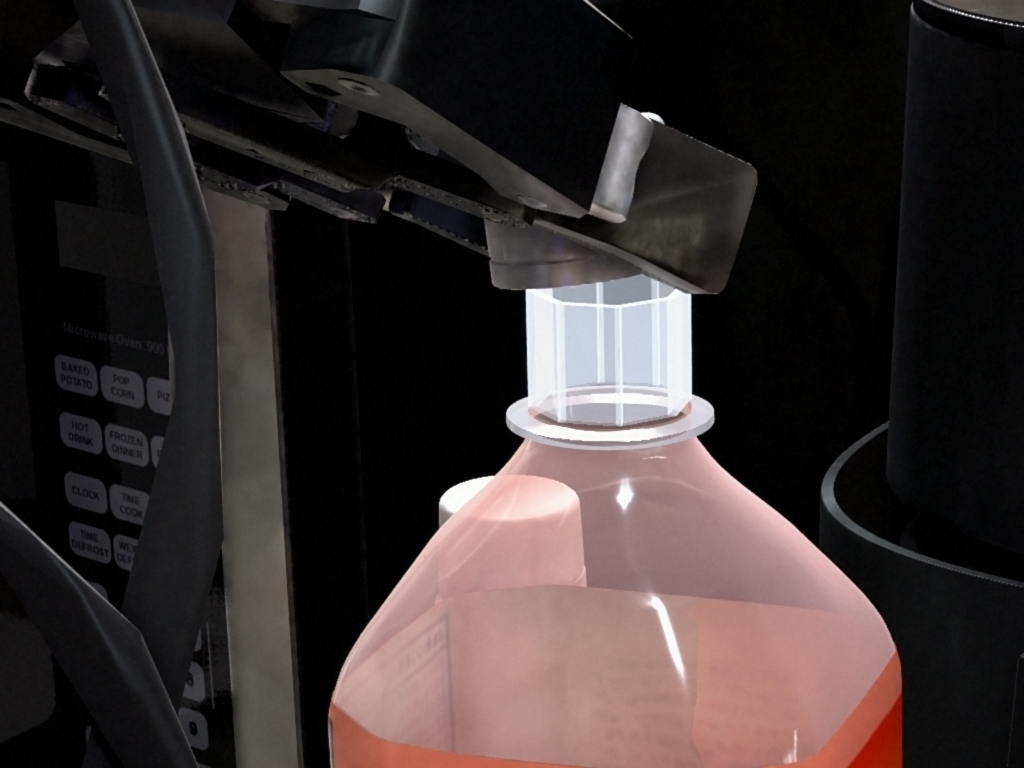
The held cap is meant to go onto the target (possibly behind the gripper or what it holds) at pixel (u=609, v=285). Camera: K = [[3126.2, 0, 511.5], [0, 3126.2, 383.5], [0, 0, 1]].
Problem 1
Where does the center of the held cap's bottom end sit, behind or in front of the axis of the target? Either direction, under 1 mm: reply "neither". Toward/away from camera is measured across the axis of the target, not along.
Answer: In front
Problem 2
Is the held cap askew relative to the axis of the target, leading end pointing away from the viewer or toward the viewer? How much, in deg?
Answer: 6.9° toward
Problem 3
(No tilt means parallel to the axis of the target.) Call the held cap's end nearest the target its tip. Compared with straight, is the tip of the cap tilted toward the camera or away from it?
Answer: The tip is tilted 6.9° toward the camera.
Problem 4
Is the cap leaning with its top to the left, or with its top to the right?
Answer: Top to the left
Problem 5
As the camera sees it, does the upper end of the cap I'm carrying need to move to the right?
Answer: Yes
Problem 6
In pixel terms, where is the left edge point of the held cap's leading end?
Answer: (493, 288)
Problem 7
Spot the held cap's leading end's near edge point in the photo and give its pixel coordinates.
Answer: (590, 287)
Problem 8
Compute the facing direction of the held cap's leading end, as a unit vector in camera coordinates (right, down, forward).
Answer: [0.17, 0.97, 0.16]
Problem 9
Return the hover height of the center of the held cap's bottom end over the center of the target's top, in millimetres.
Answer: 3.0
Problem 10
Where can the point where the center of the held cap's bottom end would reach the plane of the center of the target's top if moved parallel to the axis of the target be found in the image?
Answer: (592, 290)
